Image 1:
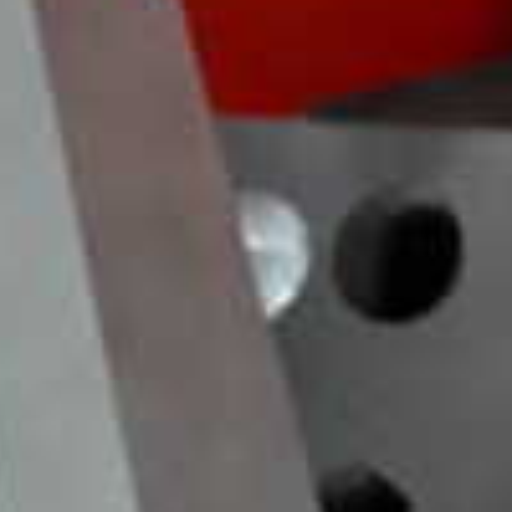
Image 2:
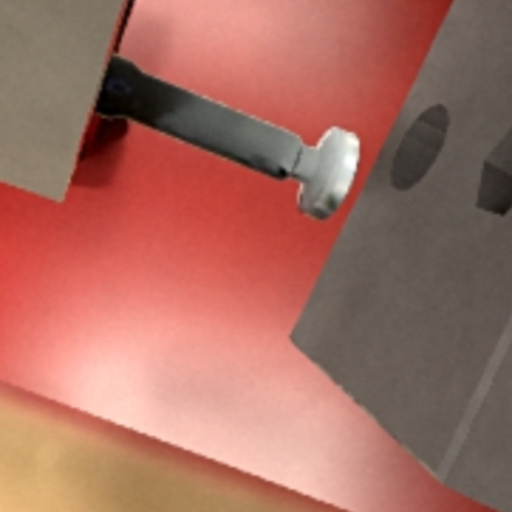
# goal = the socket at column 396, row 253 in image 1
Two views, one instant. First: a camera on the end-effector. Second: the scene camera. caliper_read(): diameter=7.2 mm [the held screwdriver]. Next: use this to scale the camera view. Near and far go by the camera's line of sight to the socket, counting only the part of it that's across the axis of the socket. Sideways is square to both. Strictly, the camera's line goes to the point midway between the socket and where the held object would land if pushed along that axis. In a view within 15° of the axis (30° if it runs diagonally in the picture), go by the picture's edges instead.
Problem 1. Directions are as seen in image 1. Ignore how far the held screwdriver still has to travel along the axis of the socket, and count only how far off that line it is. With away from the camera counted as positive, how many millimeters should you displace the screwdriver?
-3.9 mm

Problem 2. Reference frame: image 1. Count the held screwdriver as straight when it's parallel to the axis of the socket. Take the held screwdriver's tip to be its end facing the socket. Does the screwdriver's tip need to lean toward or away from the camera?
It needs to lean away from the camera.

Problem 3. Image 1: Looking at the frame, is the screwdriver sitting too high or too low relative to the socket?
Too low

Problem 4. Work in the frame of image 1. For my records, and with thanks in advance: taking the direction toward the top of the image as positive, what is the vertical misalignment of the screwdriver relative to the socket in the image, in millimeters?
-4.3 mm

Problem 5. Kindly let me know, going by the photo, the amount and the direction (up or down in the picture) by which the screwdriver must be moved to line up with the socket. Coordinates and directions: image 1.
Up, 4.3 mm
